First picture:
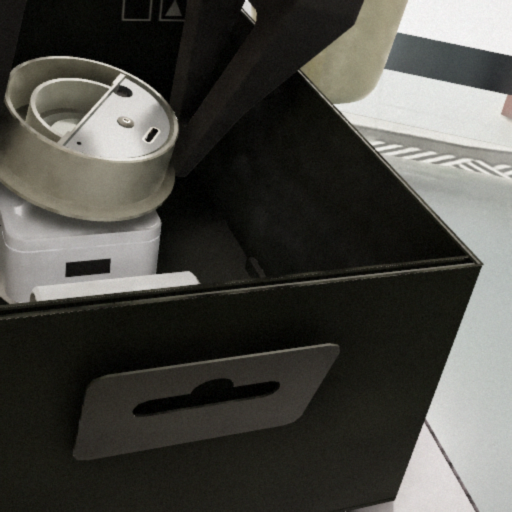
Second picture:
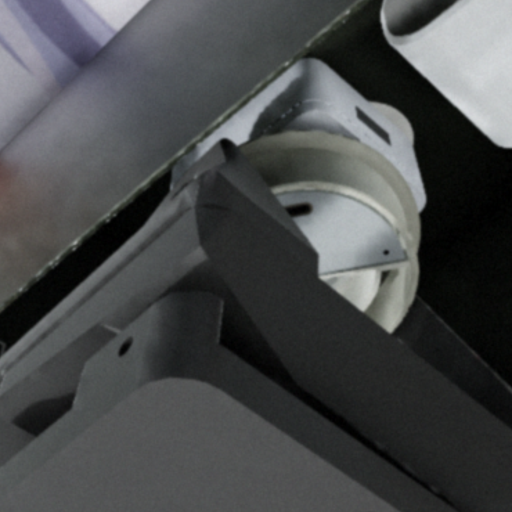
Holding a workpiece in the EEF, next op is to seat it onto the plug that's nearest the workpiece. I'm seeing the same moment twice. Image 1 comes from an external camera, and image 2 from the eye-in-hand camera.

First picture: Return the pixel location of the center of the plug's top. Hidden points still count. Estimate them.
(70, 184)

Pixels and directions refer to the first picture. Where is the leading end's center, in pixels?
(79, 158)

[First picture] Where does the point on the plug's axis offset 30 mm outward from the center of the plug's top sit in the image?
(73, 93)

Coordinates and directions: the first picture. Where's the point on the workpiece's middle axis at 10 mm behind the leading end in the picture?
(86, 131)

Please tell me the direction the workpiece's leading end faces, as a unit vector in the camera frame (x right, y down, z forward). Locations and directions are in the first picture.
[-0.34, 0.71, 0.61]

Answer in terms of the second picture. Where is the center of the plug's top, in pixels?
(295, 216)

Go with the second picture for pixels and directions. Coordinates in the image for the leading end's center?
(299, 236)

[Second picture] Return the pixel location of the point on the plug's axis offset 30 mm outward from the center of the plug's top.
(303, 308)

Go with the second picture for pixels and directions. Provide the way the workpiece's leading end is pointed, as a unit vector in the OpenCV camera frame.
[-0.03, -0.48, 0.88]

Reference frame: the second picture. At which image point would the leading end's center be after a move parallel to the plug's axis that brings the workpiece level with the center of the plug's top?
(296, 208)

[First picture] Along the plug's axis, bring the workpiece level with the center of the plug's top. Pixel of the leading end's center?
(77, 187)

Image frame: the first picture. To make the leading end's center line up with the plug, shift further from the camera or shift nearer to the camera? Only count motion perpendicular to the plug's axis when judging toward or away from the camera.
further

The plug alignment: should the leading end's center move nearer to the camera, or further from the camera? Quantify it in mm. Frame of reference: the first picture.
2 mm further

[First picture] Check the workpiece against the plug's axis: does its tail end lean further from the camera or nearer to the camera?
nearer

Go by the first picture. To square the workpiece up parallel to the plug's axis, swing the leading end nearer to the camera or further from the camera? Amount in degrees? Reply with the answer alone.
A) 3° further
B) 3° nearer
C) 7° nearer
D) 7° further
C

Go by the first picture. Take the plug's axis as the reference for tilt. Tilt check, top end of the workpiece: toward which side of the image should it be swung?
Left

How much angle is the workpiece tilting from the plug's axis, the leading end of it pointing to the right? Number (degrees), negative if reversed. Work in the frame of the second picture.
-1

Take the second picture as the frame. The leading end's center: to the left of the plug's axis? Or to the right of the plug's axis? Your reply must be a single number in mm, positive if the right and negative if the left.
0
